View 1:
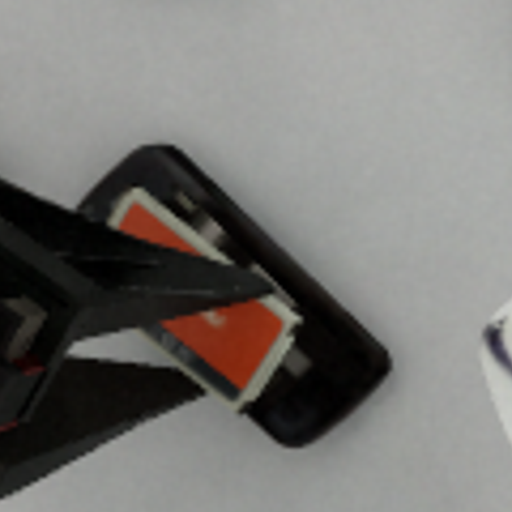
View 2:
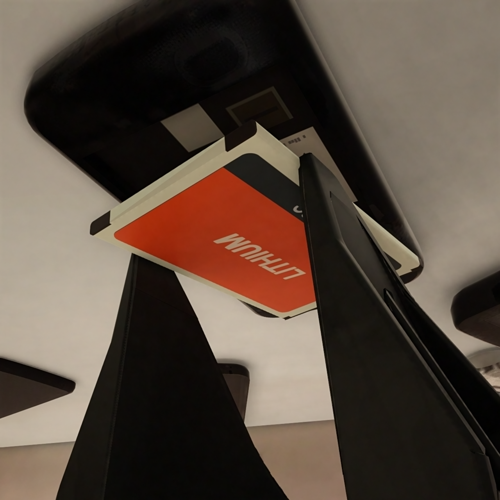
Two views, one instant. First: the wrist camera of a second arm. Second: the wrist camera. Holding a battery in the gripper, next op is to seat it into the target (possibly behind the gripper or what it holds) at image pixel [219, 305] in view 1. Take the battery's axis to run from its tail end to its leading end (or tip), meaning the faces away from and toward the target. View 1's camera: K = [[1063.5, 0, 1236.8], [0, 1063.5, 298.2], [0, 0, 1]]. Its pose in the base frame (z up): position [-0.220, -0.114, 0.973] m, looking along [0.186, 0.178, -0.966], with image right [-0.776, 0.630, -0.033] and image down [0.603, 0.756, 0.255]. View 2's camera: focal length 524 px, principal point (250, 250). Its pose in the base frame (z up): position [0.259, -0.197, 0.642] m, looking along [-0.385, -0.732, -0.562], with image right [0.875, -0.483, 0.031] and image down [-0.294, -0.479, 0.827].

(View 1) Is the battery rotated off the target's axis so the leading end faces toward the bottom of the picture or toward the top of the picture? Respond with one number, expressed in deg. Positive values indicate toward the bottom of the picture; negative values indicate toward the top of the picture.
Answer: 4

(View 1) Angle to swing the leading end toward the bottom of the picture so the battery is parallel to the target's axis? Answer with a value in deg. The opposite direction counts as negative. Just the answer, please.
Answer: -4

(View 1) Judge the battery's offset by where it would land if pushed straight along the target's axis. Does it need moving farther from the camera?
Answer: No.

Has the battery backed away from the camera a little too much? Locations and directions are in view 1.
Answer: Yes

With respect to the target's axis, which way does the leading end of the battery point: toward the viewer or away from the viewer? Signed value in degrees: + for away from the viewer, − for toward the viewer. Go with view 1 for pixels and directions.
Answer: -3

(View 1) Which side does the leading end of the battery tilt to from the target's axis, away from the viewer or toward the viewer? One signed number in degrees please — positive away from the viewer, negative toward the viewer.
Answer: -3

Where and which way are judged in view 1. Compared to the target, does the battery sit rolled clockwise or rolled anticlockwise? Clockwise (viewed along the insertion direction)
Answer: anticlockwise

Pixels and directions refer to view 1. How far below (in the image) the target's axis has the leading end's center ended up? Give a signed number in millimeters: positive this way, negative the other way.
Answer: -5
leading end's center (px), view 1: (192, 300)
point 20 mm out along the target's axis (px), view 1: (172, 318)
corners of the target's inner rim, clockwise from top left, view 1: (175, 184), (341, 342), (260, 420), (96, 267)
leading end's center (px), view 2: (273, 242)
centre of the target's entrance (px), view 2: (262, 214)
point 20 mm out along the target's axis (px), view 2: (265, 272)
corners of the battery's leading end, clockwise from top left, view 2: (90, 222), (253, 117), (420, 257), (283, 310)
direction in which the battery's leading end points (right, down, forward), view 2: [-0.08, -0.86, 0.50]
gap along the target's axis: 7 mm
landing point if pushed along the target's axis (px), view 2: (271, 223)
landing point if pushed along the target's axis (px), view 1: (208, 296)

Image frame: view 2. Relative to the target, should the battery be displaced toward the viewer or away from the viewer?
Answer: Toward the viewer

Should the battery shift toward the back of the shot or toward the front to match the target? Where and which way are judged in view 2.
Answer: Toward the front
